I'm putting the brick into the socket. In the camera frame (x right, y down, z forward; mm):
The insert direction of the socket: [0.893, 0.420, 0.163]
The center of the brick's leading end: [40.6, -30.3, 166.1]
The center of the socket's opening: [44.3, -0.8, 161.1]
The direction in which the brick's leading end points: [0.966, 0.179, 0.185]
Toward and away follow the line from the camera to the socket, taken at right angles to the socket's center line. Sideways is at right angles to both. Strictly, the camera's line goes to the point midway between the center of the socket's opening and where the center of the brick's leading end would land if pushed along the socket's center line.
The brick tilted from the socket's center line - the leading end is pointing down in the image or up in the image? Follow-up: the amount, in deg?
Up, 14°

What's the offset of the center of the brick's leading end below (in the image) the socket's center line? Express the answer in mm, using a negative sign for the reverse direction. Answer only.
-23.2

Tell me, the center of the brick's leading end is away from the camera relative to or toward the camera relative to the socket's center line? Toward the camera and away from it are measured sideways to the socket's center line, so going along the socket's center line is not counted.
Away

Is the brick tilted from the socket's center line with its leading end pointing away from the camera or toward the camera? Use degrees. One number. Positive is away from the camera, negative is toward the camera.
5
